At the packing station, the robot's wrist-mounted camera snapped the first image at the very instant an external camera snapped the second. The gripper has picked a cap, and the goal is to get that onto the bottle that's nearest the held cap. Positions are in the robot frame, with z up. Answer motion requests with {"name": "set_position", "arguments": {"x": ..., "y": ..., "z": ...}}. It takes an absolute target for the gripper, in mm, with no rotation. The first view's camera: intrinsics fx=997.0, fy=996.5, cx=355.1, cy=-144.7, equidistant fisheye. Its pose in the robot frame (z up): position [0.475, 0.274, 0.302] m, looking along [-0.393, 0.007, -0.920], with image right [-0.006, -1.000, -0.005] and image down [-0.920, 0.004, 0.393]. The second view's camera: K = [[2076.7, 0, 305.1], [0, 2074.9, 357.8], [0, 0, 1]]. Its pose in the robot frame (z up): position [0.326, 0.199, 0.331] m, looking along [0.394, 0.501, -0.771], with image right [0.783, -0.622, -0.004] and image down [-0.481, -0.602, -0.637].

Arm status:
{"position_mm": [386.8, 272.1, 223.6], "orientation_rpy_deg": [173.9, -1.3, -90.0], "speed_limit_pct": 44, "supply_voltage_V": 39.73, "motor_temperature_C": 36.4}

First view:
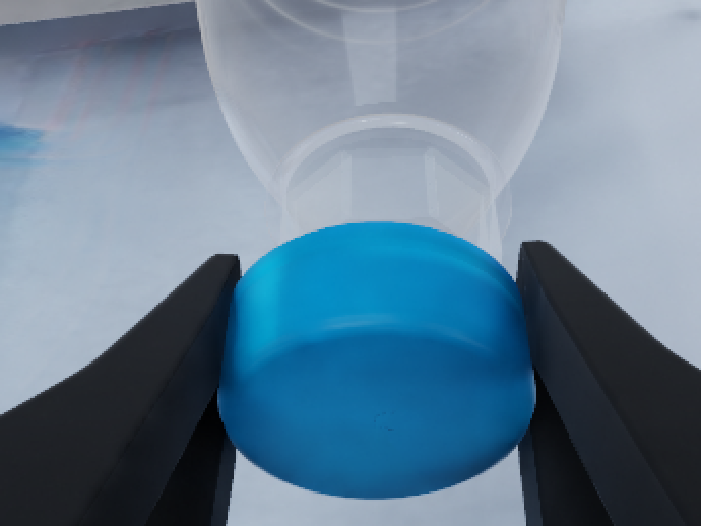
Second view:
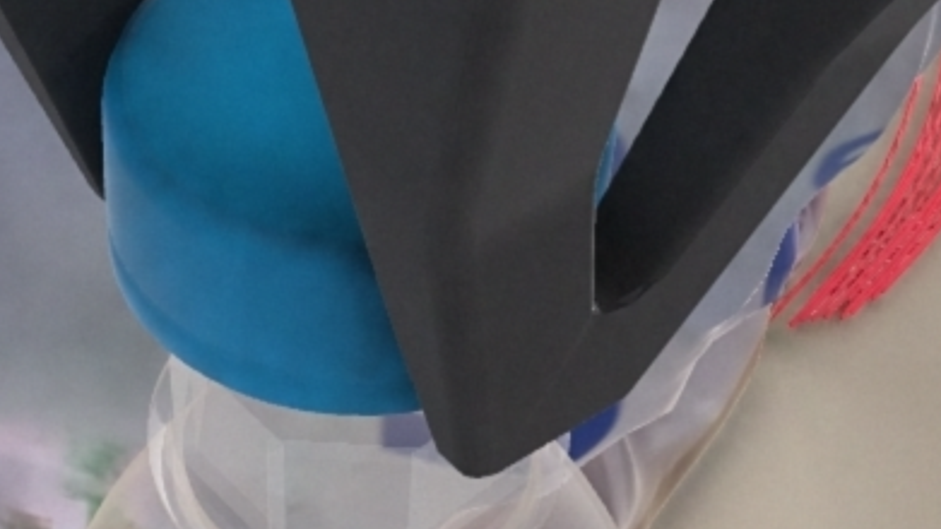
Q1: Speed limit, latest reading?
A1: 44%

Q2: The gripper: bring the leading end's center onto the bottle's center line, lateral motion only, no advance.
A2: {"name": "set_position", "arguments": {"x": 386.2, "y": 270.3, "z": 223.6}}

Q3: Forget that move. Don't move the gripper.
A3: {"name": "set_position", "arguments": {"x": 386.8, "y": 272.1, "z": 223.6}}
